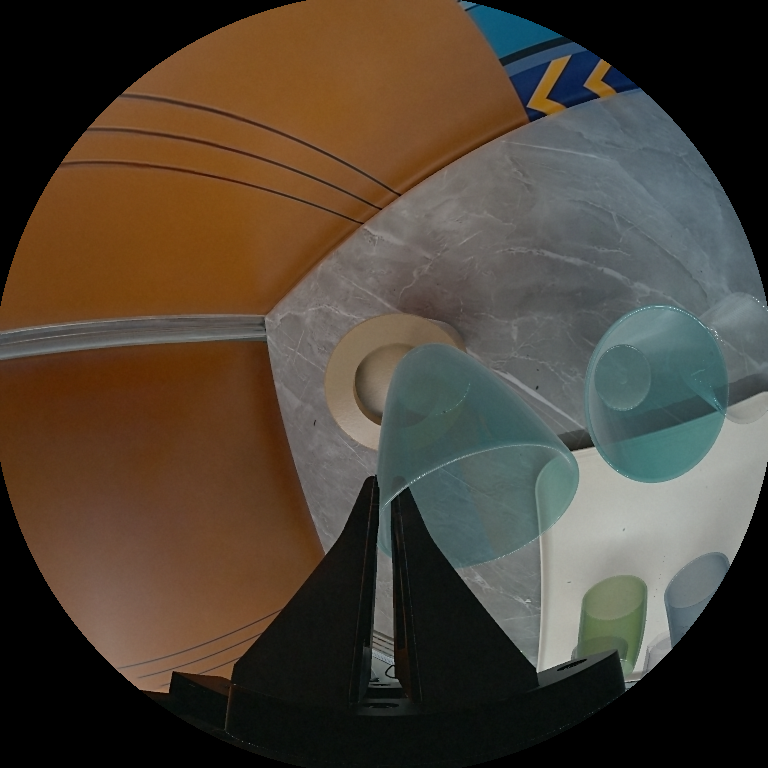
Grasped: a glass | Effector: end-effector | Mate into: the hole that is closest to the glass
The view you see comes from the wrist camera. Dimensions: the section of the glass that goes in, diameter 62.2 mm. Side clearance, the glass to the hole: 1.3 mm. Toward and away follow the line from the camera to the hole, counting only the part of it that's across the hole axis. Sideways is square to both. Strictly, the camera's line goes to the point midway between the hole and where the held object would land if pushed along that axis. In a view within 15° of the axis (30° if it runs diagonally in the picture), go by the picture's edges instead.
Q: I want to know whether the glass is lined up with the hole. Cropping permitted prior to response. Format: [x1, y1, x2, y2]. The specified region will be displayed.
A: [260, 210, 600, 550]
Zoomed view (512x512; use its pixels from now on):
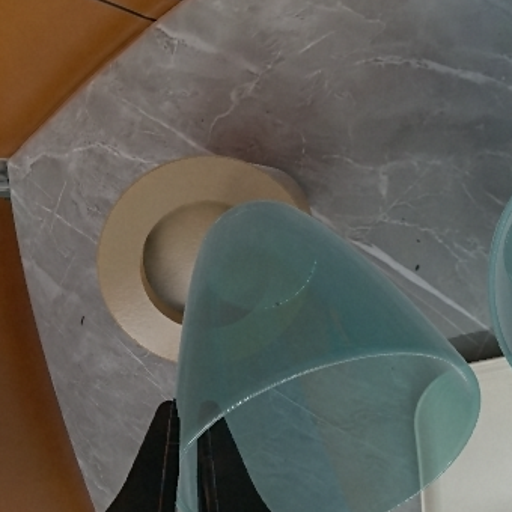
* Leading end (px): (259, 256)
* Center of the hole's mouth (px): (207, 267)
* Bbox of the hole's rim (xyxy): [140, 200, 272, 329]
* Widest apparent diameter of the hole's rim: 133 px
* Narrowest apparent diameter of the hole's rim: 128 px
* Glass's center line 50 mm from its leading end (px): (284, 320)
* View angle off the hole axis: 15 deg
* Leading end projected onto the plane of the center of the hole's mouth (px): (256, 252)

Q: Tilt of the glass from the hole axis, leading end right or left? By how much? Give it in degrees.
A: Right, 6 deg

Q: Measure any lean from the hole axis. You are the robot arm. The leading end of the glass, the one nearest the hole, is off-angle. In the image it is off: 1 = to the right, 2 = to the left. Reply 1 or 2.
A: 1

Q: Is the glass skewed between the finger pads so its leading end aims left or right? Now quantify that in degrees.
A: Left, 1 deg

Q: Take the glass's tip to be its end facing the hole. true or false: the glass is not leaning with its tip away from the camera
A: true

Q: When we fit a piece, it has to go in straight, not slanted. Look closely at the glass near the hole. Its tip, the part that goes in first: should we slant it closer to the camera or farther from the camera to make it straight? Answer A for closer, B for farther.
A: B

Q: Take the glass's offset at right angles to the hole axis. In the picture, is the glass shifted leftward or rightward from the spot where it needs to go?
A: It's shifted rightward.

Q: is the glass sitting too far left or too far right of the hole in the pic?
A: too far right
